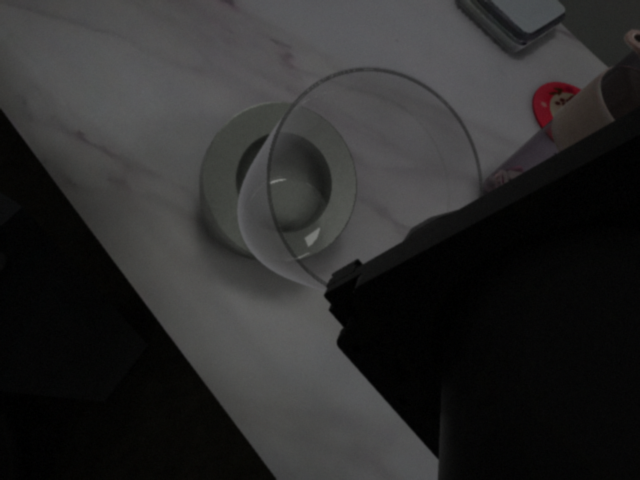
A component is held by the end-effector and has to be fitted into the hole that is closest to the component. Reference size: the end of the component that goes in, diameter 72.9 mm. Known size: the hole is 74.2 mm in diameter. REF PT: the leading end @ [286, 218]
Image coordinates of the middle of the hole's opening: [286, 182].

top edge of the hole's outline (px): [276, 132]
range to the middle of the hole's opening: 30.7 cm
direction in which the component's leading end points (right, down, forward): [-0.30, 0.03, 0.95]
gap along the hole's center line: 7.9 mm
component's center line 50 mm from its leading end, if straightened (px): [311, 217]
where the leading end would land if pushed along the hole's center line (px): [283, 218]
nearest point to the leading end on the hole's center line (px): [289, 181]
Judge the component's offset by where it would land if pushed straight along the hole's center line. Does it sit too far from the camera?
No.
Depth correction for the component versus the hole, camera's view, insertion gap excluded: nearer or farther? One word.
farther
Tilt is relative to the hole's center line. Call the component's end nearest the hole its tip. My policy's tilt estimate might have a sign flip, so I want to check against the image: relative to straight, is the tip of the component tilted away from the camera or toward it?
The tip is tilted away from the camera.
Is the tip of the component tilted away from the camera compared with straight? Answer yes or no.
yes
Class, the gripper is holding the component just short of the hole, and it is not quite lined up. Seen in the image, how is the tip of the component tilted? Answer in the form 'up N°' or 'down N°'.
down 4°
